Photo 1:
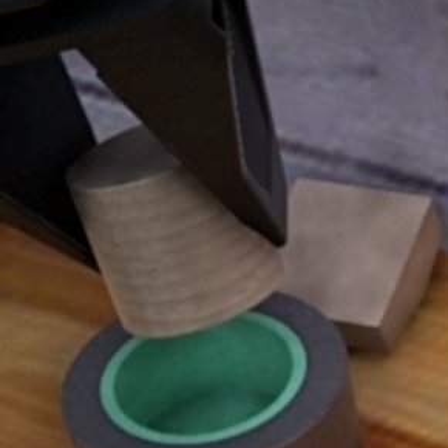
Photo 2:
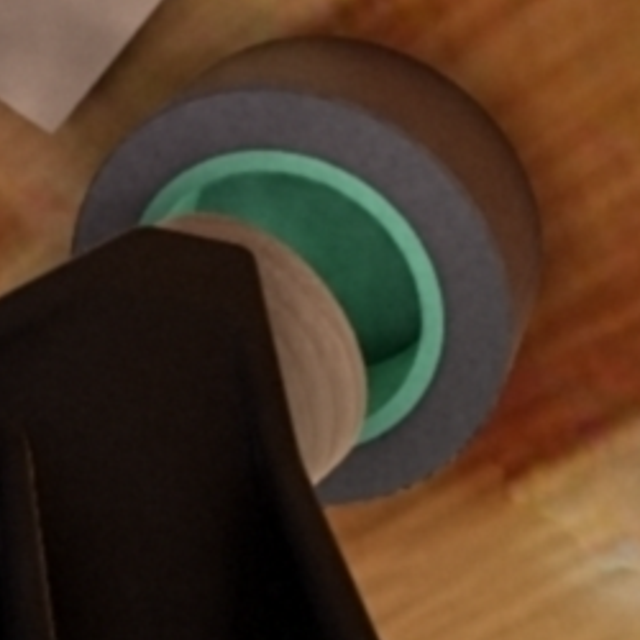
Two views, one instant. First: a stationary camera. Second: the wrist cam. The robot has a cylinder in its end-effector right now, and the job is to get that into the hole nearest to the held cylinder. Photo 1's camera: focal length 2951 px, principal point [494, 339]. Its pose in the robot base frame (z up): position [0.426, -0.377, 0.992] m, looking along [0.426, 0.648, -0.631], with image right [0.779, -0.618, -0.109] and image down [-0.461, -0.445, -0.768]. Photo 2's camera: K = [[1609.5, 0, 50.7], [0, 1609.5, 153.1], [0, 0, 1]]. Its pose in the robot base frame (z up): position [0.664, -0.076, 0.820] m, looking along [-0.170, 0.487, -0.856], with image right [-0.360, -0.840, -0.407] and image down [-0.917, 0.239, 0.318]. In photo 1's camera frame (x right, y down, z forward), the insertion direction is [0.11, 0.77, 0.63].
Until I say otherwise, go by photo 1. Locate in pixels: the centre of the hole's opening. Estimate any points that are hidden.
[203, 374]

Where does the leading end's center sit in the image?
[205, 295]

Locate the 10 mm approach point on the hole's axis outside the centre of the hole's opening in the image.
[193, 331]

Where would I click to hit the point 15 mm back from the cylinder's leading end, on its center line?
[176, 220]

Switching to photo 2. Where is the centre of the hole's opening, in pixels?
[278, 305]

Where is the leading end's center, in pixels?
[239, 346]

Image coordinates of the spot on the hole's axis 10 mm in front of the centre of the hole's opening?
[251, 342]

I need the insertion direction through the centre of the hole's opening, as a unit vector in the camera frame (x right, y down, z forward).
[0.41, -0.32, 0.86]

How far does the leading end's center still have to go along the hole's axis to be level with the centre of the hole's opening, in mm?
17.8 mm

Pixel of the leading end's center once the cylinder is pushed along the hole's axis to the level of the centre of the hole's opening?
[287, 280]

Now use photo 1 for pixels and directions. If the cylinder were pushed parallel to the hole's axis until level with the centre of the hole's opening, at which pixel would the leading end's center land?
[222, 373]

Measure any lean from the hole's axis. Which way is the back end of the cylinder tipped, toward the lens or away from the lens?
Away from the lens

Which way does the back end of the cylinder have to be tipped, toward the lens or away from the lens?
Toward the lens

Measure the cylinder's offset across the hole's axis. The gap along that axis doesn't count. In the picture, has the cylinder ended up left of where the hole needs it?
No

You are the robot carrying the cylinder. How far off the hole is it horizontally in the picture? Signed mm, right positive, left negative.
+3.4 mm

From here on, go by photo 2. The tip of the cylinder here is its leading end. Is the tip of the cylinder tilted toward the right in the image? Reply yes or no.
yes

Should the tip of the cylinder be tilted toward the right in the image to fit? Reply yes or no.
no

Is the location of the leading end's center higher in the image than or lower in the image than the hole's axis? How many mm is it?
3.4 mm higher

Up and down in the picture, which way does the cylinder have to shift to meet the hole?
Down

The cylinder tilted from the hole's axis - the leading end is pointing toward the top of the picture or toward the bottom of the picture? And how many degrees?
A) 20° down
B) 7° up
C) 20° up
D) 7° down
B
